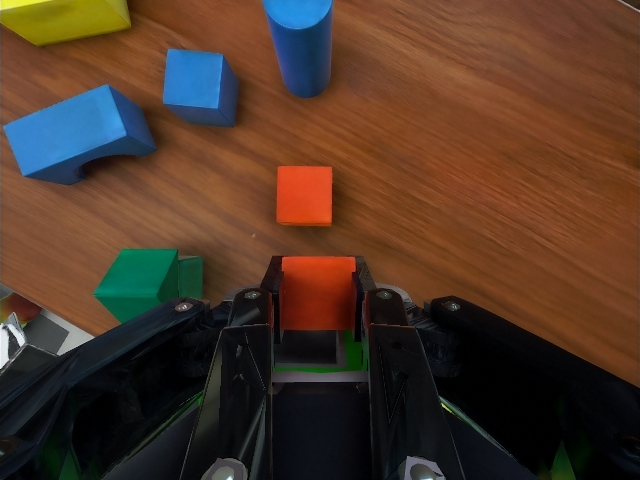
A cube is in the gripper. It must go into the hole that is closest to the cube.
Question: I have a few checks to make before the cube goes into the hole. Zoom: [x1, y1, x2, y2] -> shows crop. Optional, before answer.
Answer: [200, 190, 400, 390]
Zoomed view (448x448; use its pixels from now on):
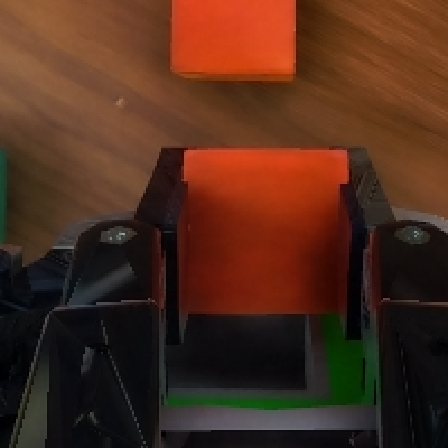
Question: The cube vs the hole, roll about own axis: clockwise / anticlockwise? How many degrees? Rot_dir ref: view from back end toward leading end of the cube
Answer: 1.7° anticlockwise
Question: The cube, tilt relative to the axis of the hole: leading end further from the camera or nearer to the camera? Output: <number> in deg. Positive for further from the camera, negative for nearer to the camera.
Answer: -16.5
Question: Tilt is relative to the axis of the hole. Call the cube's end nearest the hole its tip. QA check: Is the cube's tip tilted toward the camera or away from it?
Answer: The tip is tilted 16.5° toward the camera.
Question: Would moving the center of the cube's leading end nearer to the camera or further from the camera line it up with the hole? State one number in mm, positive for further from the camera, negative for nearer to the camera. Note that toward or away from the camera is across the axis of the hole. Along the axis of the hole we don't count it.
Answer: -7
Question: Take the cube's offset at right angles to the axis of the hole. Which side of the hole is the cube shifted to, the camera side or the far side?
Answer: The far side, 7 mm.
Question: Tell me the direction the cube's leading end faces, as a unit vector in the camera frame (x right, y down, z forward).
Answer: [0.00, 1.00, -0.06]
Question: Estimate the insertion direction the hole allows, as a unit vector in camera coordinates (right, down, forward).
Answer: [-0.01, 0.97, 0.22]
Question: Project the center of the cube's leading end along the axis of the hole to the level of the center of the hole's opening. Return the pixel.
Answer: [263, 316]
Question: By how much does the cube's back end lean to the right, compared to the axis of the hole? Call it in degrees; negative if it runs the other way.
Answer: 0.0
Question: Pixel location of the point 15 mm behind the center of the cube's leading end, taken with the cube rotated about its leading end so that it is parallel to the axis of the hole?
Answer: [264, 224]
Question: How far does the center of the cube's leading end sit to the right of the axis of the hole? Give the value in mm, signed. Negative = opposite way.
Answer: 6
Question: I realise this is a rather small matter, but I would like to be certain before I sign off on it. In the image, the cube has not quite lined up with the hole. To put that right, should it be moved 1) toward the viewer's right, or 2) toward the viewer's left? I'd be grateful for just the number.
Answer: 2
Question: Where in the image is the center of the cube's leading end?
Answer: [263, 296]
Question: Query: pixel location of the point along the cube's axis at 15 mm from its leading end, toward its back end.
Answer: [263, 218]
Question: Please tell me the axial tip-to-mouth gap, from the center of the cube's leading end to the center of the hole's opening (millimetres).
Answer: 4
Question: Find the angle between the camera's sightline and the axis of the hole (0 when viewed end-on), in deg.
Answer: 58.7
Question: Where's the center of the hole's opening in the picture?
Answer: [230, 335]
